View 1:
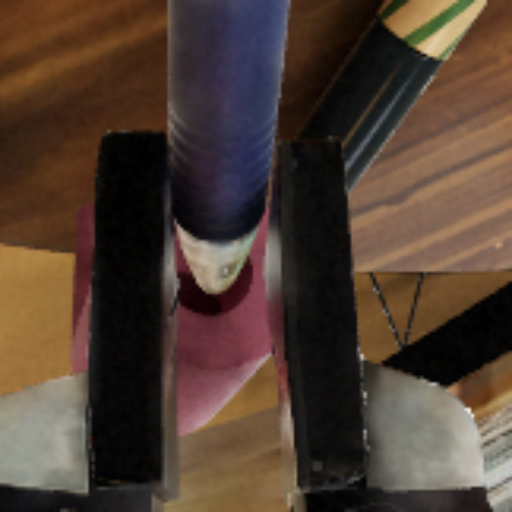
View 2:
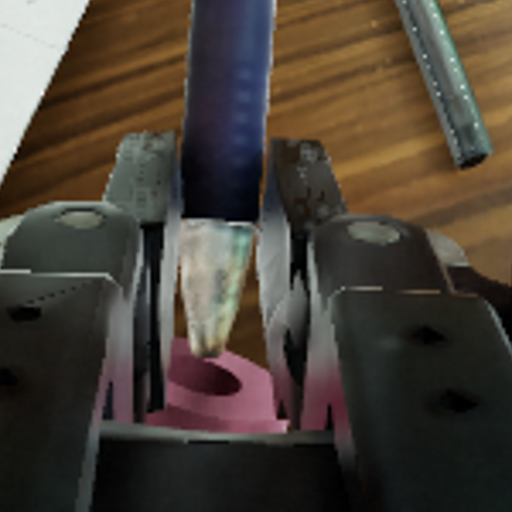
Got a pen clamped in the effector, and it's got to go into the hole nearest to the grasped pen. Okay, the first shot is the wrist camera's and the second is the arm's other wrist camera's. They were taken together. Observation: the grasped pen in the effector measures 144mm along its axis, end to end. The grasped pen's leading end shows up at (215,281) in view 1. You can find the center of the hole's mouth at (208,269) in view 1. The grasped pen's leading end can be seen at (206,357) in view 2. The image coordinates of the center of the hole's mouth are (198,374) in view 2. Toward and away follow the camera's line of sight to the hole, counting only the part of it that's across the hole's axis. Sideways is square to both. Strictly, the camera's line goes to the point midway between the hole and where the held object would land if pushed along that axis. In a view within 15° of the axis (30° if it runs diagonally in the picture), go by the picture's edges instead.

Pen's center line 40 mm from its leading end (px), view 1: (224,80)
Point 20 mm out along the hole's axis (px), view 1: (247,203)
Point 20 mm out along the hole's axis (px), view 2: (242,239)
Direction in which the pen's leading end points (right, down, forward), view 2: [-0.07, 1.00, 0.02]
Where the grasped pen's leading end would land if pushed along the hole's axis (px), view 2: (198,383)
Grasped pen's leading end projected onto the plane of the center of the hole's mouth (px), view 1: (207,293)
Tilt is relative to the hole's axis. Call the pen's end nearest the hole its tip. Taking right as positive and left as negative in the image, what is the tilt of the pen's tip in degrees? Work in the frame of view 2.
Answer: 13°
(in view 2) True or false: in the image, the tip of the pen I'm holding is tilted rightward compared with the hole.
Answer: True
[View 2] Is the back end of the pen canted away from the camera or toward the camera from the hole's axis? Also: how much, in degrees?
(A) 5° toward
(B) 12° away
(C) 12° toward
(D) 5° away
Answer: D
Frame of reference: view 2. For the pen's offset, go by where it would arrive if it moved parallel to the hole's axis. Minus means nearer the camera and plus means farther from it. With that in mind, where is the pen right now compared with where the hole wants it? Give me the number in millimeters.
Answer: -3.4 mm
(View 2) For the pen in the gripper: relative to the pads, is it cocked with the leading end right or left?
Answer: Left
